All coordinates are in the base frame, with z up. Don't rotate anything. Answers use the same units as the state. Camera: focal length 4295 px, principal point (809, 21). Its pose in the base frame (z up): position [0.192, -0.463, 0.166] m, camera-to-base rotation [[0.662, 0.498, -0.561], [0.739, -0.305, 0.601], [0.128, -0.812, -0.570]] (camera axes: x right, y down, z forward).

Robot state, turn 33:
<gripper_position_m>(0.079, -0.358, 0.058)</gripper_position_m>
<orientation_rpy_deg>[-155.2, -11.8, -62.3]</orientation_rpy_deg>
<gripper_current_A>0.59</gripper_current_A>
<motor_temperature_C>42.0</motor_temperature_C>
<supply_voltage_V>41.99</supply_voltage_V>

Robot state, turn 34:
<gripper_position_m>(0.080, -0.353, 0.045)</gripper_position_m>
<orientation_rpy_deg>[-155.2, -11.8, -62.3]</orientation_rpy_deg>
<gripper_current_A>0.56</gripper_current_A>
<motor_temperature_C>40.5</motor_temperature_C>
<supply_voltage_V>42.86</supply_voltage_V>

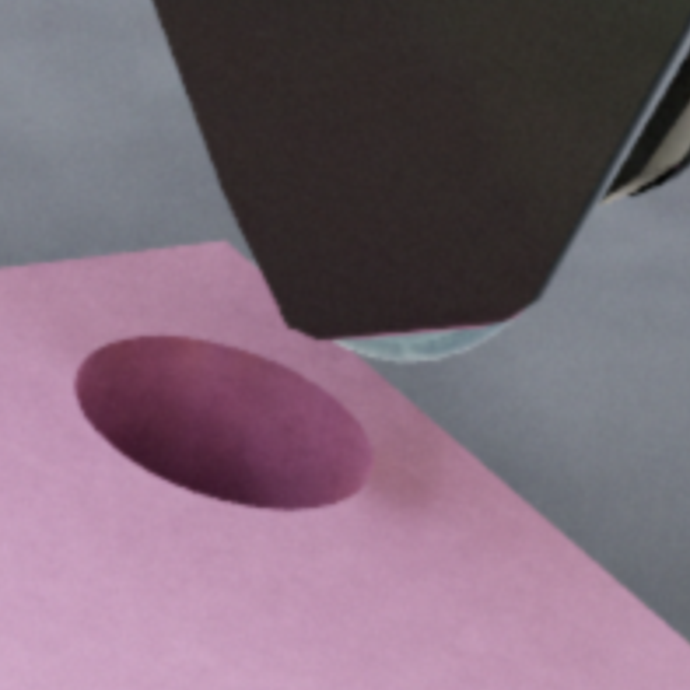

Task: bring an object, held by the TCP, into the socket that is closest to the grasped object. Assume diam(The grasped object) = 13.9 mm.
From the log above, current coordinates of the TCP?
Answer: (0.080, -0.353, 0.045)

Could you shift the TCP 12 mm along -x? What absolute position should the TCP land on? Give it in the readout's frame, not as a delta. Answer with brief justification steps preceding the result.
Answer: Now at (0.080, -0.353, 0.045)
Move by (-0.012, 0.000, 0.000)
x: 0.080 - 0.012 = 0.068
y: -0.353 + 0.000 = -0.353
z: 0.045 + 0.000 = 0.045
=> (0.068, -0.353, 0.045)

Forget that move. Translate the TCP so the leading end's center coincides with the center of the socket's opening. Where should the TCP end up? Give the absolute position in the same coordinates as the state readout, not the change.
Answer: (0.078, -0.361, 0.043)

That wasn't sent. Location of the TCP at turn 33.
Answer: (0.079, -0.358, 0.058)
